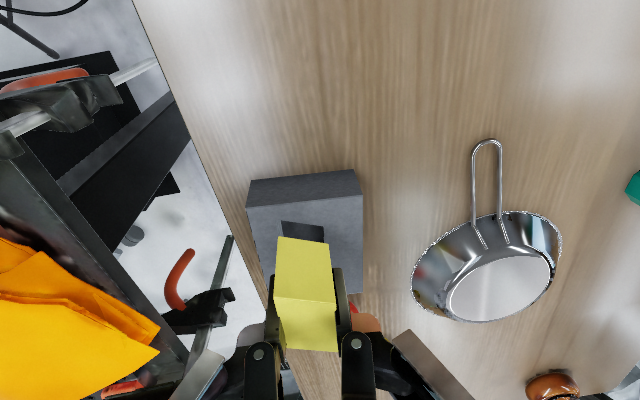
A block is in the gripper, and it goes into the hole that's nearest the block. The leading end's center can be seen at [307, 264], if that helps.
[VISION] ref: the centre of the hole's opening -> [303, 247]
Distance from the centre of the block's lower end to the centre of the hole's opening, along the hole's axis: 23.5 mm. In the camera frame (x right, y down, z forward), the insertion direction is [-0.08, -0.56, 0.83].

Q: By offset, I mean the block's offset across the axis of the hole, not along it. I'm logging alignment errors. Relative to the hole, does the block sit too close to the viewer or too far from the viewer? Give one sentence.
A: It sits too close to the viewer.
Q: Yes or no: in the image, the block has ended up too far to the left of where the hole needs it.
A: No
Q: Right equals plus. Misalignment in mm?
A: 2.0 mm
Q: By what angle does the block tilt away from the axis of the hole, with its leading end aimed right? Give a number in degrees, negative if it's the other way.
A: 1
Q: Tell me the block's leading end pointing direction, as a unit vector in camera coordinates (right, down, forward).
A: [-0.06, -0.55, 0.83]
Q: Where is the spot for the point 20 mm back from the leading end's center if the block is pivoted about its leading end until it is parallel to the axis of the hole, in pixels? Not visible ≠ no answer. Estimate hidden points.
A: [308, 292]
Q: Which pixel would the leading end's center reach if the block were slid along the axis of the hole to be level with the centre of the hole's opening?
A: [305, 238]
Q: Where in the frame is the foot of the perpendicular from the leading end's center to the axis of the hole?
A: [304, 274]
